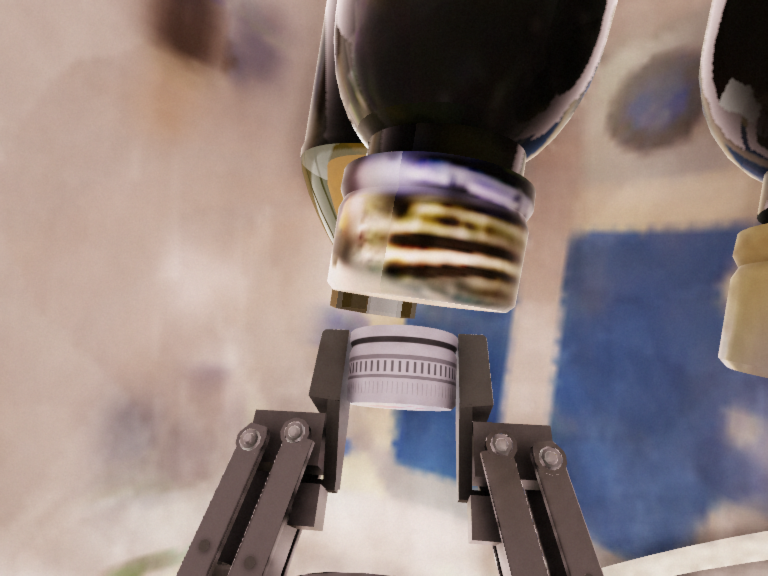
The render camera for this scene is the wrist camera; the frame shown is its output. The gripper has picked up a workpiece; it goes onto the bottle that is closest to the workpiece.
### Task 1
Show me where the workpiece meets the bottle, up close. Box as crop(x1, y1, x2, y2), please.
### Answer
crop(250, 210, 550, 510)
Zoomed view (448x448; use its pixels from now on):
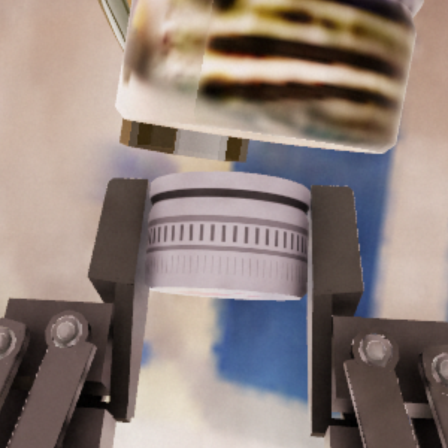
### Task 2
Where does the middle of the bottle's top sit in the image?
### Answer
(182, 152)
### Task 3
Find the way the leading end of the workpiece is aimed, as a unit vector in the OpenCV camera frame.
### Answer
[0.06, -0.95, 0.32]
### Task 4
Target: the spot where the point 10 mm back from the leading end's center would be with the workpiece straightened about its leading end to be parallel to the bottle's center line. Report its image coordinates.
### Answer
(221, 244)
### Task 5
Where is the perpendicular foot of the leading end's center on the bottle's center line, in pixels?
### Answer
(177, 181)
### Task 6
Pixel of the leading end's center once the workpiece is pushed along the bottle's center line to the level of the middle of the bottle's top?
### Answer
(234, 161)
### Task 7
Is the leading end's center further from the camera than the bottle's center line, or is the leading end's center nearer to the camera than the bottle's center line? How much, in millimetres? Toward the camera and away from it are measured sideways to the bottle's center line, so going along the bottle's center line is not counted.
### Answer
Hard to tell from this view: probably between 9 mm nearer and 9 mm further. I'd look again from closer, or from another side.
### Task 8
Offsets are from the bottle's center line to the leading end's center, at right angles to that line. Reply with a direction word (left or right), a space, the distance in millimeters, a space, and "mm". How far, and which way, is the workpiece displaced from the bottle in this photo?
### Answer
right 10 mm
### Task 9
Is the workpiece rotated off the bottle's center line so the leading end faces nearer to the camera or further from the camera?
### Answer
further
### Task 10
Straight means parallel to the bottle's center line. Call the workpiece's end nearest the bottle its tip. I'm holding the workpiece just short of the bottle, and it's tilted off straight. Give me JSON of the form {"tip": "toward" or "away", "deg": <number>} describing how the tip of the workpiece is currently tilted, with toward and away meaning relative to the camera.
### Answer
{"tip": "away", "deg": 18}
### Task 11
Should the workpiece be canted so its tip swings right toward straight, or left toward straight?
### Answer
Right
